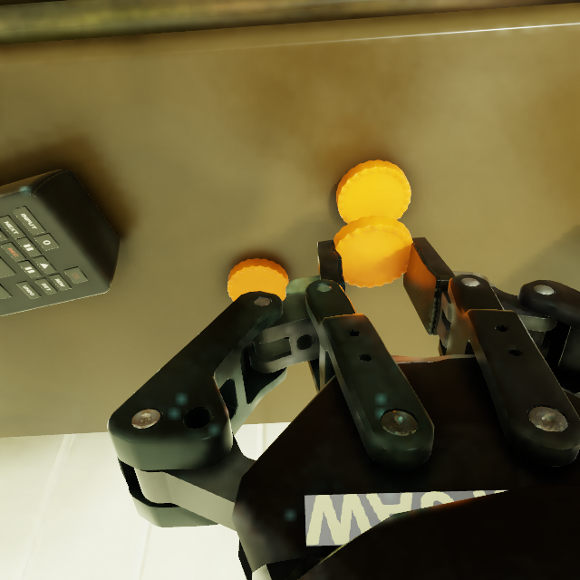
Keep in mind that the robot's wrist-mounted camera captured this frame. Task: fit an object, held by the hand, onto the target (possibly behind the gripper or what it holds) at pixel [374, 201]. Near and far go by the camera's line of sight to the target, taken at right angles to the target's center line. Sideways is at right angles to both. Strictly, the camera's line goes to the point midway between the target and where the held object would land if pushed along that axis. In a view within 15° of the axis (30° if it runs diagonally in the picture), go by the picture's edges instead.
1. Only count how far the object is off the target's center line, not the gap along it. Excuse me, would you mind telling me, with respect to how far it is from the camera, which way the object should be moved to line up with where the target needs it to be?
Nearer the camera
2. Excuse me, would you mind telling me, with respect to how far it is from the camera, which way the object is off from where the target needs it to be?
Too far from the camera
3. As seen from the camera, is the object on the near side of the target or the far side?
far
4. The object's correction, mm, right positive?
7 mm
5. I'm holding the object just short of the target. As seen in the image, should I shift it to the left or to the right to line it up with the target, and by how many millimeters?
To the right, 7 mm
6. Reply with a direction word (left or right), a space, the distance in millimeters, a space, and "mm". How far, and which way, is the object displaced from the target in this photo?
left 7 mm
